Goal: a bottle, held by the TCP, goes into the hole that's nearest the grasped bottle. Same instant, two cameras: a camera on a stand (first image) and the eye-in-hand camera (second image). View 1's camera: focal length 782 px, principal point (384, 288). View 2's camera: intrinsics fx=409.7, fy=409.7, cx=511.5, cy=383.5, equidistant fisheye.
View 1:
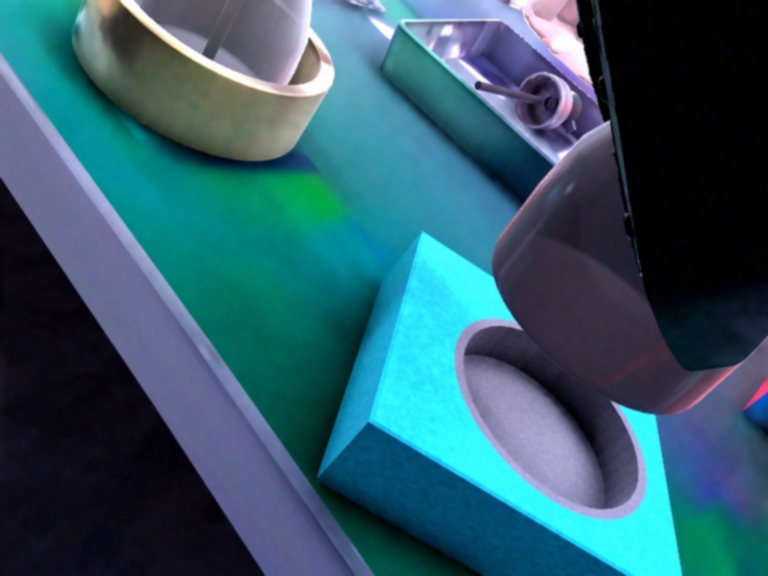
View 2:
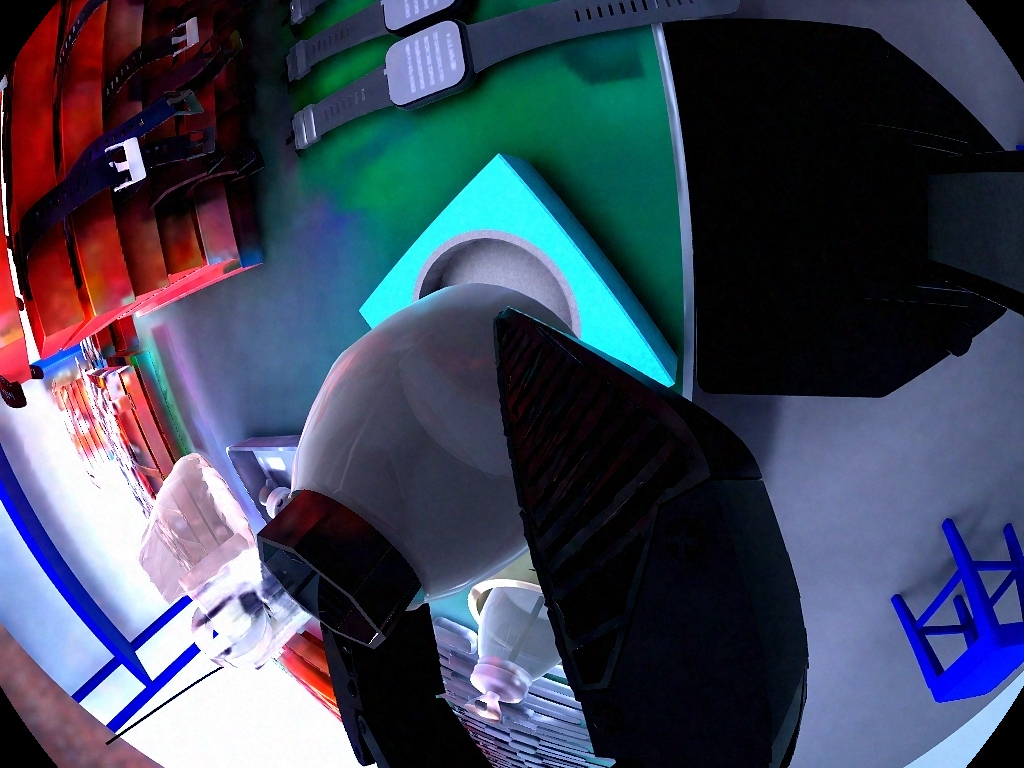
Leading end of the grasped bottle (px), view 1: (592, 319)
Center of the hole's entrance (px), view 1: (552, 410)
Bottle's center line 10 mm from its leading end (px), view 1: (615, 293)
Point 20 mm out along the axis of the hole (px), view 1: (595, 372)
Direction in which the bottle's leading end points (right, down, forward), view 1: [-0.46, 0.69, 0.55]
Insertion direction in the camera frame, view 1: [-0.52, 0.66, 0.54]
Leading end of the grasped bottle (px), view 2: (491, 389)
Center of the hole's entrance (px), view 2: (488, 324)
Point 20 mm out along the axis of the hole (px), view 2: (463, 339)
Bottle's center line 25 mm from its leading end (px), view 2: (453, 434)
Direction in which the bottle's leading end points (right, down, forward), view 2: [0.35, -0.45, 0.82]
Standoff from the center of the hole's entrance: 40 mm
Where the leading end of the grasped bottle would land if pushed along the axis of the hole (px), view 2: (537, 347)
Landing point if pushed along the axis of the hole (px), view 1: (503, 404)
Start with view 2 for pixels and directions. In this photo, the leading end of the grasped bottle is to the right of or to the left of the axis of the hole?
Right
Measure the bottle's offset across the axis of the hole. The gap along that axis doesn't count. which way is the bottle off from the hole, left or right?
right
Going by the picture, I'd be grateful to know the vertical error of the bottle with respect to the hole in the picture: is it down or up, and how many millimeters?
Down, 7 mm
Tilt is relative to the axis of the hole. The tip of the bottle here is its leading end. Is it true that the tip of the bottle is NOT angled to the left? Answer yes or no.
no
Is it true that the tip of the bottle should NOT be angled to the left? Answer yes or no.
yes
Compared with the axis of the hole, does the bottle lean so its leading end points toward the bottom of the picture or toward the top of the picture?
Up
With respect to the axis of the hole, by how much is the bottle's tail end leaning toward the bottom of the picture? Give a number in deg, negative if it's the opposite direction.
2.8
